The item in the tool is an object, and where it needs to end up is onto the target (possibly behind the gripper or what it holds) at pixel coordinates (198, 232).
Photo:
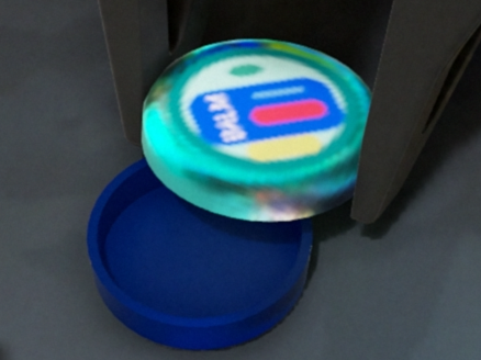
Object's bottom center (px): (259, 140)
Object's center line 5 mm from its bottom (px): (262, 115)
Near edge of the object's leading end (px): (263, 221)
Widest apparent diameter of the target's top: 228 px
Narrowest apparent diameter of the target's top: 181 px
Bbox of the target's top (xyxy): [85, 144, 312, 326]
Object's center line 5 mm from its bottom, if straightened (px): (259, 119)
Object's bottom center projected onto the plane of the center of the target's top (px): (259, 169)

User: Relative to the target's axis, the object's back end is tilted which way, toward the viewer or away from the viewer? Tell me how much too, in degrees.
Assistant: Away, 10°

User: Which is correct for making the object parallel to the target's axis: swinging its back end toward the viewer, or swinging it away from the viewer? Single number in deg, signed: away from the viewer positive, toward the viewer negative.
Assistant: -10

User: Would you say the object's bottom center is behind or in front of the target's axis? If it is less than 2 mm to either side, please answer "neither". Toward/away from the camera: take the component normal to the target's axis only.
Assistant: Behind

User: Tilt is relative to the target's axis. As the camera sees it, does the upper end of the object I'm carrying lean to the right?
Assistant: Yes

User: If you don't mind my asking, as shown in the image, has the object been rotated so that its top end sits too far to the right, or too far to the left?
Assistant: Its top end sits 5° too far to the right.
